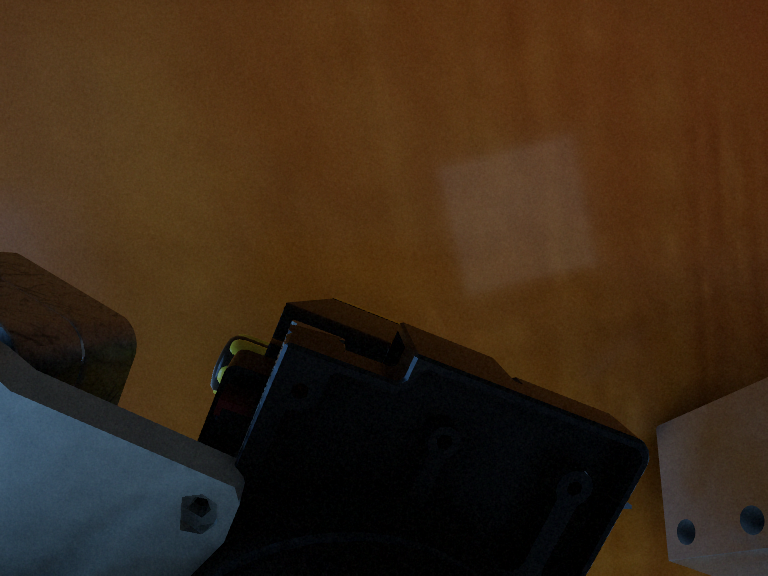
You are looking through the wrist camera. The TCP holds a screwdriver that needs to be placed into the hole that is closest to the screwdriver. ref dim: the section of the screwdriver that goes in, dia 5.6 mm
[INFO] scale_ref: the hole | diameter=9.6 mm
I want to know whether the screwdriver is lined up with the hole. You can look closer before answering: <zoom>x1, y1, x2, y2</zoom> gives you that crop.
<zoom>620, 466, 730, 576</zoom>
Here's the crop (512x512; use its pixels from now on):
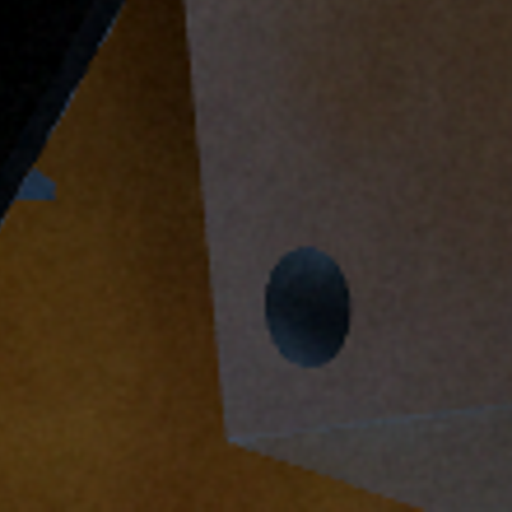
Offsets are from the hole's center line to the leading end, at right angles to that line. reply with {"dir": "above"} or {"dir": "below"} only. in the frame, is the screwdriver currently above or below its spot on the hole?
{"dir": "above"}
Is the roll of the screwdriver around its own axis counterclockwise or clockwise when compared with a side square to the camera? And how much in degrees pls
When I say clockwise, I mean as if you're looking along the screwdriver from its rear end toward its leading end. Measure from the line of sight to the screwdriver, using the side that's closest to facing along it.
counterclockwise, 22°
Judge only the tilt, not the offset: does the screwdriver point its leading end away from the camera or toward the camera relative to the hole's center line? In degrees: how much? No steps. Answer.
away, 6°
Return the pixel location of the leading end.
(50, 192)
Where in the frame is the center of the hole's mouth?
(307, 306)
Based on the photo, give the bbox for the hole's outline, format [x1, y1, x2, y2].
[264, 247, 351, 368]
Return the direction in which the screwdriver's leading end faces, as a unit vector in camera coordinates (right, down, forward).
[0.92, 0.37, 0.16]
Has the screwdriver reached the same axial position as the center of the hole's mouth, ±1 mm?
no
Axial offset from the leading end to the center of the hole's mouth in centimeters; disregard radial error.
2.6 cm
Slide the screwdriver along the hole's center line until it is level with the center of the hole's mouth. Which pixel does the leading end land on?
(325, 290)
